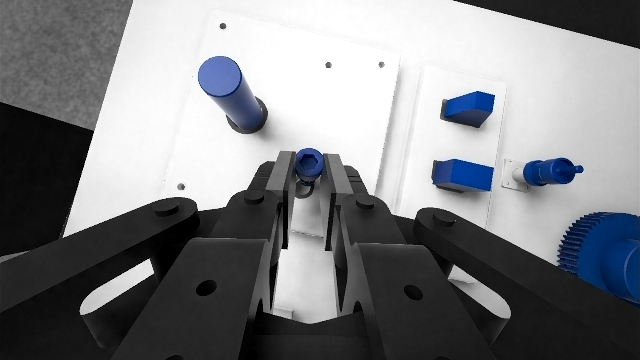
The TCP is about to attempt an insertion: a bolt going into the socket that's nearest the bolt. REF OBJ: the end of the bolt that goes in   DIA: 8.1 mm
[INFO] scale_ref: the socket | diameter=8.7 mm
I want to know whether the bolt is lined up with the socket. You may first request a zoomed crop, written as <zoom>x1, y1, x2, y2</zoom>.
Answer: <zoom>260, 130, 360, 230</zoom>
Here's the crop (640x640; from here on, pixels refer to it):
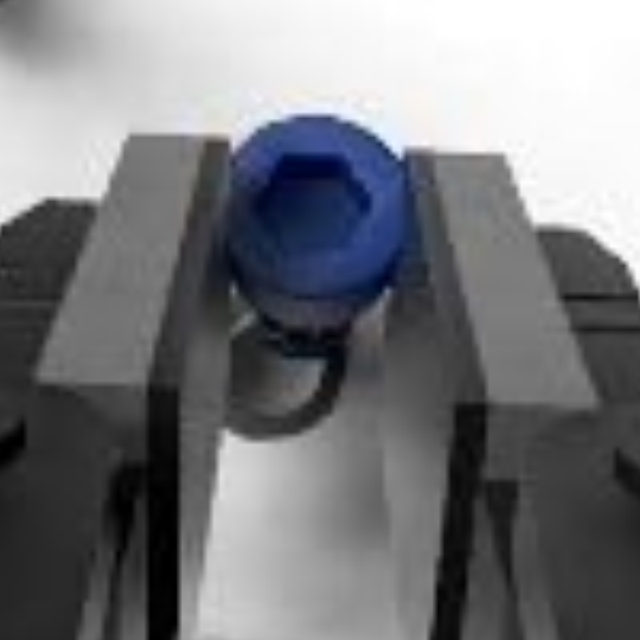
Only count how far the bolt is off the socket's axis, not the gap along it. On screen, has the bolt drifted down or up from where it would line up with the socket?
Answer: Up
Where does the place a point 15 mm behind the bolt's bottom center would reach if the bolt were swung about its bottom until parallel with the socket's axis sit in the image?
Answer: (306, 299)
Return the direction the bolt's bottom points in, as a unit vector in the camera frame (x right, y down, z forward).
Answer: [-0.07, 0.25, 0.97]
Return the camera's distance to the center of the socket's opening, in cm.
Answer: 12.5 cm
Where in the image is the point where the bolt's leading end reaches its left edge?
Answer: (255, 314)
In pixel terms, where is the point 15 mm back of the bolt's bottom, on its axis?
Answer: (309, 263)
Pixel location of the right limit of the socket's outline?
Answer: (323, 363)
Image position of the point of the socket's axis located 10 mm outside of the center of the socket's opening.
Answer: (268, 357)
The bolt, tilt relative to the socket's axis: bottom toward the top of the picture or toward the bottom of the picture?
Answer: Down
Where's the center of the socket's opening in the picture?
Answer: (270, 363)
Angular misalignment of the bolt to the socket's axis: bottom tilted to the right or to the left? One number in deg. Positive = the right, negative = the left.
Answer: -1
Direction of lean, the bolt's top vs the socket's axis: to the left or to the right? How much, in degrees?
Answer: Right, 1°
